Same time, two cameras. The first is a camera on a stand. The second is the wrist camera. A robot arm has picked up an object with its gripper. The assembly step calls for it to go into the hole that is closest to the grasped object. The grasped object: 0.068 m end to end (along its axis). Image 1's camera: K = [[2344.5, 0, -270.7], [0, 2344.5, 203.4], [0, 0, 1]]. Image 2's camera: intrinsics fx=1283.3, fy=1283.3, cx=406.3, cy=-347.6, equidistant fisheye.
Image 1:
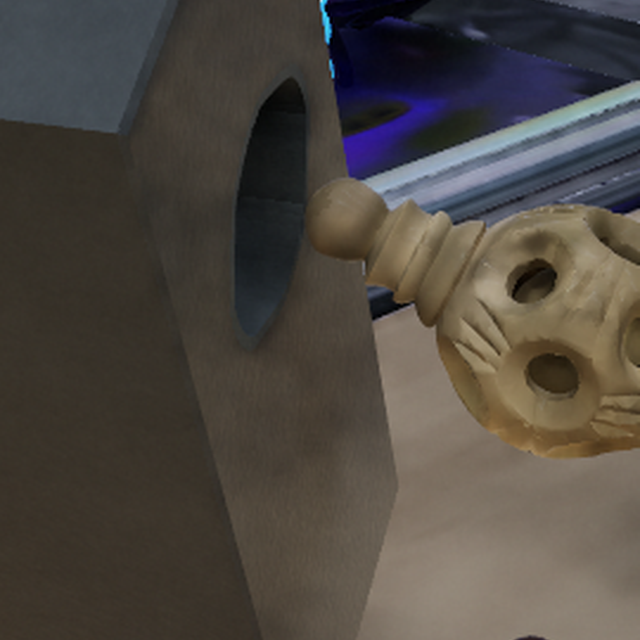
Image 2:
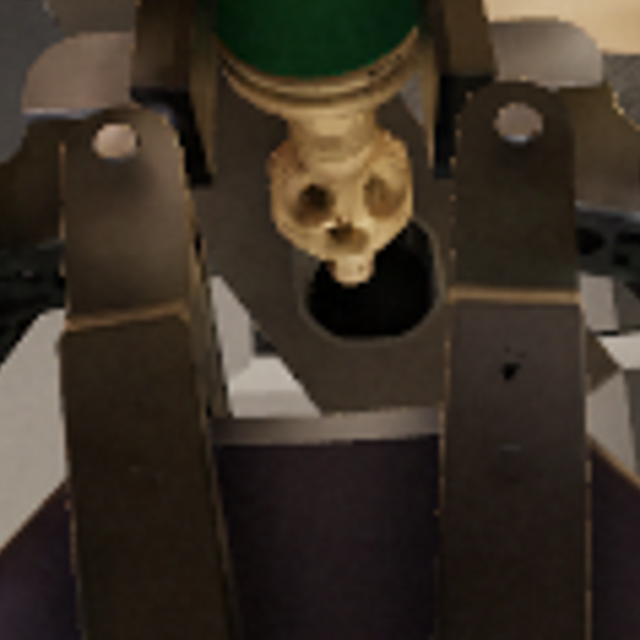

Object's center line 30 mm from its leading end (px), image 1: (622, 356)

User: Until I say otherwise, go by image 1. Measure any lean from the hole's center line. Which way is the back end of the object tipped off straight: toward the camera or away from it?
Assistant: The back end is tipped away from the camera.

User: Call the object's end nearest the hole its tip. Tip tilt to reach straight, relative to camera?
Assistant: 10° away from the camera.
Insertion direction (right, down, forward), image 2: [0.00, 0.61, 0.79]
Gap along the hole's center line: 2.8 mm
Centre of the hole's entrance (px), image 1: (271, 206)
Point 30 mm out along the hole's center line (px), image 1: (618, 252)
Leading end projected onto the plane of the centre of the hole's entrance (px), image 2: (352, 274)
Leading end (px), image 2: (352, 271)
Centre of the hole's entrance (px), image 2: (368, 274)
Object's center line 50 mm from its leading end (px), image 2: (324, 84)

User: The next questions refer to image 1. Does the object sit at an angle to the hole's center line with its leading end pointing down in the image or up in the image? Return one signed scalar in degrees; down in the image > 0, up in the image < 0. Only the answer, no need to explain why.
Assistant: -19

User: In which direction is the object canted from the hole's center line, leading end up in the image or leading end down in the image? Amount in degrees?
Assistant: Up, 19°
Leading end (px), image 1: (310, 202)
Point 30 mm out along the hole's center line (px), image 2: (363, 240)
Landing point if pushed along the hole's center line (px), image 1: (279, 198)

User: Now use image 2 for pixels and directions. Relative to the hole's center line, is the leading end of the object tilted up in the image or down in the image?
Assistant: Down

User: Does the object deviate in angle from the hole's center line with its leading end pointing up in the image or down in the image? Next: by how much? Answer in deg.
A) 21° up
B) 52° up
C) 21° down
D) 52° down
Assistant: C
